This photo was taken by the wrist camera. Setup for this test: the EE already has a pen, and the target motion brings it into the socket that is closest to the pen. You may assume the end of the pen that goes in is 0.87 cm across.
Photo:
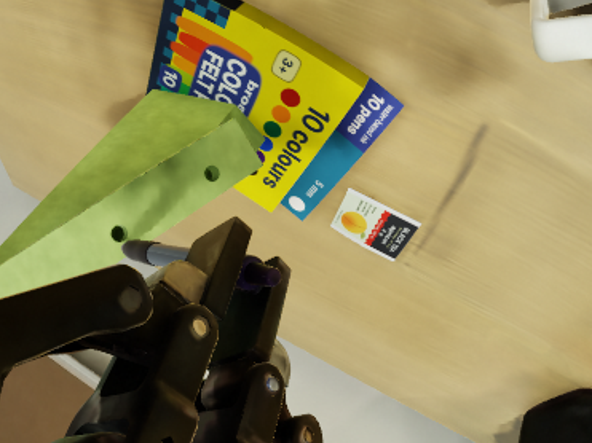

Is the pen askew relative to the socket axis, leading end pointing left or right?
Left

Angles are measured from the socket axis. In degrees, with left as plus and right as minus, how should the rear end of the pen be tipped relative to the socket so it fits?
+6°

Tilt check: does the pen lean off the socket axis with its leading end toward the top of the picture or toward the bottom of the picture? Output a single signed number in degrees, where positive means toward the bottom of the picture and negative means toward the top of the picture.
-1

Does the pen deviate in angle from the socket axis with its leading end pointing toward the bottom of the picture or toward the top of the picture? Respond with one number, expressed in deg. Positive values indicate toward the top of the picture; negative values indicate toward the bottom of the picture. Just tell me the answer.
+1

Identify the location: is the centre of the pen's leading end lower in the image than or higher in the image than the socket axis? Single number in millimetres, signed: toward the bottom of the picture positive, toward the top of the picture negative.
+7.8

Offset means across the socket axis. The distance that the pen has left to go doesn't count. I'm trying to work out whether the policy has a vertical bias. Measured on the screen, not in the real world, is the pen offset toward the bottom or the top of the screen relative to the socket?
Bottom
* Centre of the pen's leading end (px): [124, 247]
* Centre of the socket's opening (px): [119, 233]
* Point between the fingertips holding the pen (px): [243, 254]
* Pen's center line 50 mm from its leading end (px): [155, 254]
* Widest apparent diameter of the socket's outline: 17 px
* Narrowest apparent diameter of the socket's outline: 17 px
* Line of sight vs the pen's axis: 16°
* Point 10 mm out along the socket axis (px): [122, 233]
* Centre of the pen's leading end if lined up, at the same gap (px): [120, 233]
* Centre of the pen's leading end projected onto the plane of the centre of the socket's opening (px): [123, 247]
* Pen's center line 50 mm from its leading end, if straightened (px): [143, 252]
